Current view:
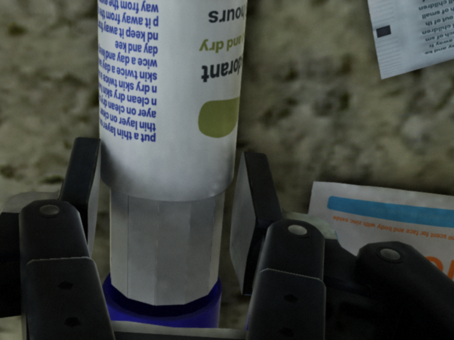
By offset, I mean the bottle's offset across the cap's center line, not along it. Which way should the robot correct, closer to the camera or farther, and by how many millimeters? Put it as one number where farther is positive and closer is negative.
+2.1 mm

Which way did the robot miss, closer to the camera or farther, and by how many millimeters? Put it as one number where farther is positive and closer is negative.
-2.1 mm

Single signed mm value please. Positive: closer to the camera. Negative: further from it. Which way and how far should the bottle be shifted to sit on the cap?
-2.1
